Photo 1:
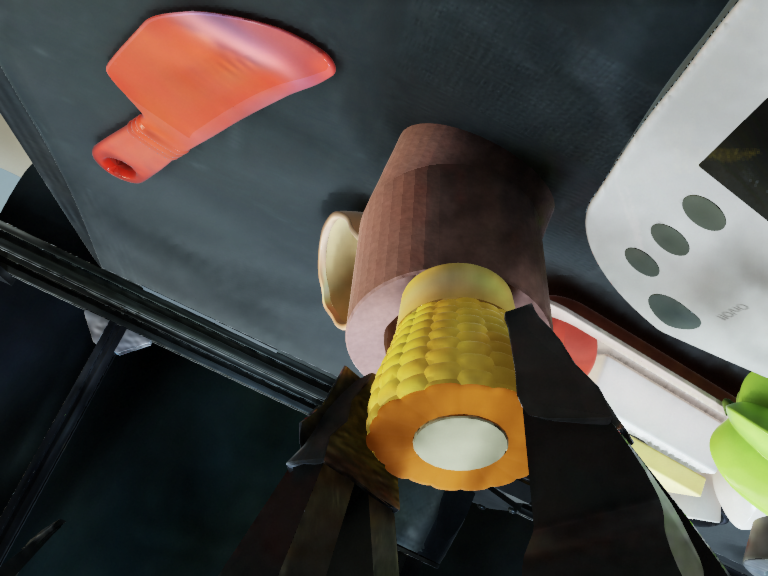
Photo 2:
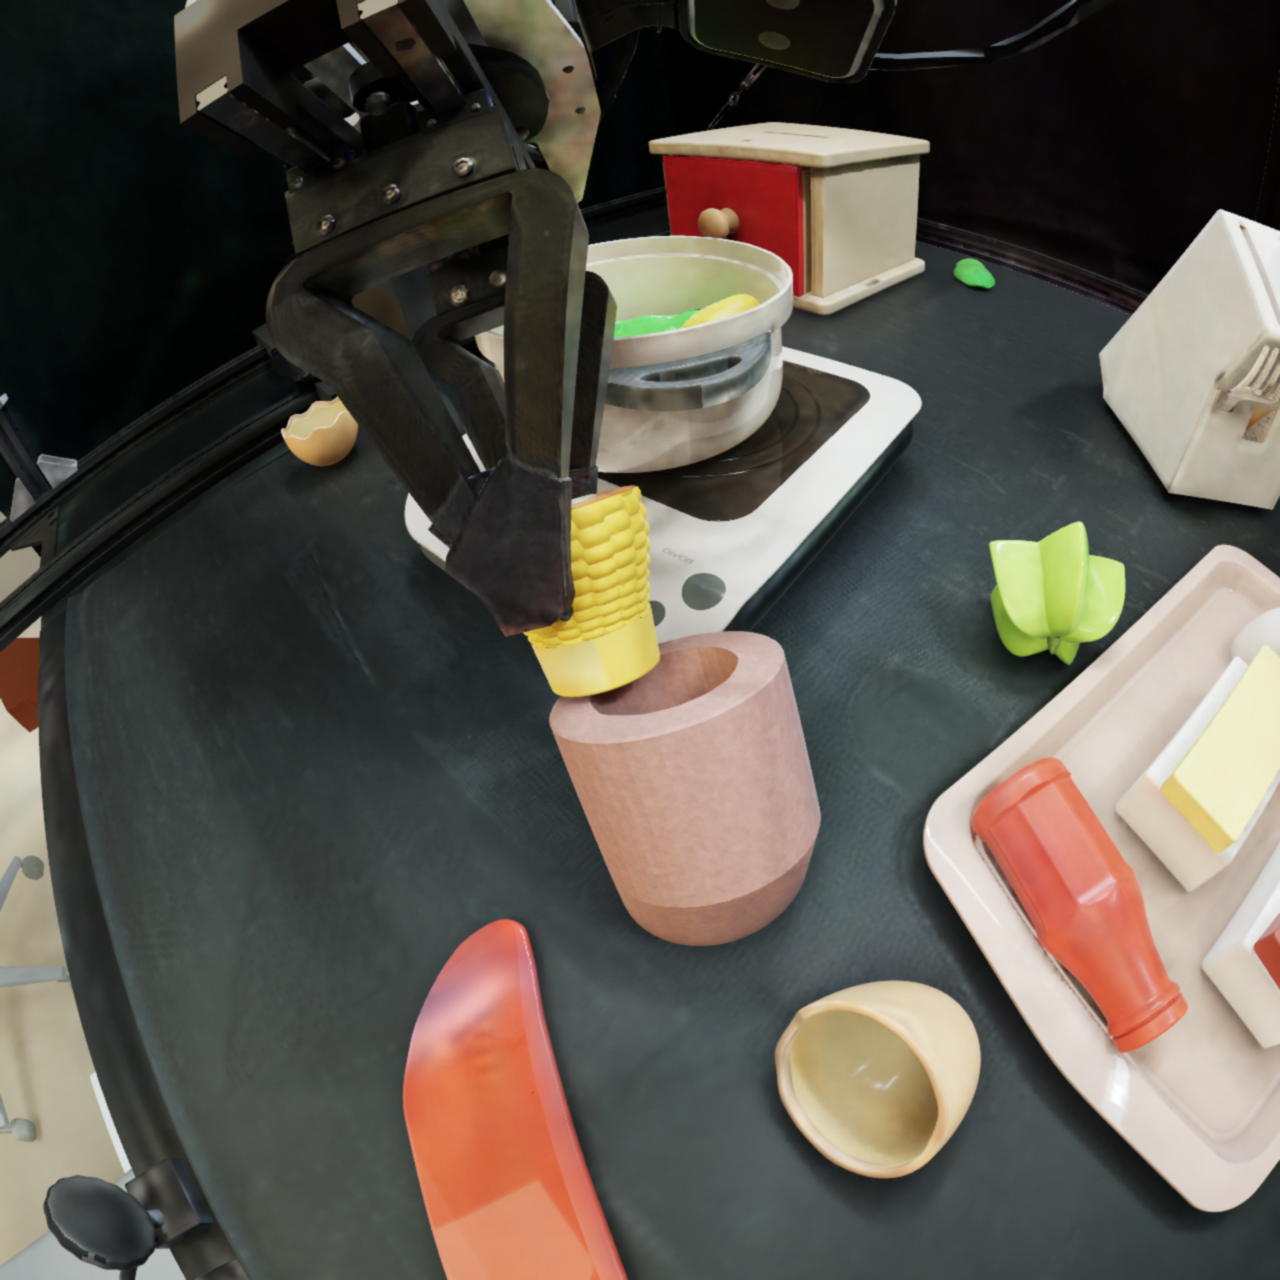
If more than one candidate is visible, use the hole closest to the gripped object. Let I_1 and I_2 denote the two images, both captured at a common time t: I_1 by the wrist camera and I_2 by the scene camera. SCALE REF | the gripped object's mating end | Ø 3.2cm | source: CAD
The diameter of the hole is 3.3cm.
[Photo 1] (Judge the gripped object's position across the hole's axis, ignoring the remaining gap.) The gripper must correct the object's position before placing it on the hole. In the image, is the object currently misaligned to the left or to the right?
To the right
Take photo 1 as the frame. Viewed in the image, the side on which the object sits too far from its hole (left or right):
Right
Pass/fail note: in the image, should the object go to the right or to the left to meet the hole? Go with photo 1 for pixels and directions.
To the left
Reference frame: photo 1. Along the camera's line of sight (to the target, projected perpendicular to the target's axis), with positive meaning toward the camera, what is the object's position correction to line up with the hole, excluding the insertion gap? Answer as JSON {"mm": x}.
{"mm": -16.8}
